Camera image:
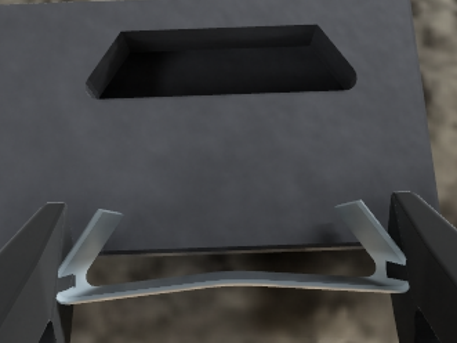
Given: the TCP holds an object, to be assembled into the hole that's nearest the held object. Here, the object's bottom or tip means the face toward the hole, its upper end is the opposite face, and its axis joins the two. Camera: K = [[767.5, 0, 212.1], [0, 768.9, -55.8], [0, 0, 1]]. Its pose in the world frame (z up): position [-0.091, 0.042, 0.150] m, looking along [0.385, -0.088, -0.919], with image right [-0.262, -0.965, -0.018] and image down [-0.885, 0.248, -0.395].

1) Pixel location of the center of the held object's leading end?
[230, 247]
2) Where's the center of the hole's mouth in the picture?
[220, 60]
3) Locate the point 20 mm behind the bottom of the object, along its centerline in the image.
[231, 250]
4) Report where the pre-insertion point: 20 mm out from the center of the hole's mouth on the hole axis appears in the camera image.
[219, 26]
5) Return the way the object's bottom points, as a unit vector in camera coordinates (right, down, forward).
[0.01, 0.35, 0.94]
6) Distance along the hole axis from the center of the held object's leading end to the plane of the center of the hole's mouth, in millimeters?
Unclear from nearly end-on: about 0 to 12 mm. A side view would help.
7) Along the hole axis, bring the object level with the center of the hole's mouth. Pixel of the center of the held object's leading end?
[230, 247]
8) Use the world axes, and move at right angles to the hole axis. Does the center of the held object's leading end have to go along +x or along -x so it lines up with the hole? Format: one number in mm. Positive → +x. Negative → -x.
30
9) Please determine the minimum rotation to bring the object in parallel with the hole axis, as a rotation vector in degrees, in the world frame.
[0, 3, 0]
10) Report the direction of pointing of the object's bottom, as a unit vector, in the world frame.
[0.05, -0.01, -1.00]
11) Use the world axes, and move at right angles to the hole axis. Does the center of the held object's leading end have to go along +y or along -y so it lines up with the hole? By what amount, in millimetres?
-y, 7 mm
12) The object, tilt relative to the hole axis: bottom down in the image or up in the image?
up
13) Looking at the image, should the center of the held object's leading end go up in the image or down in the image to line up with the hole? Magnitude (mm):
up, 31 mm
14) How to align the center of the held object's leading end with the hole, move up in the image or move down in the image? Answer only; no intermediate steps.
up
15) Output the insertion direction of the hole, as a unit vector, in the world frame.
[0.00, 0.00, -1.00]
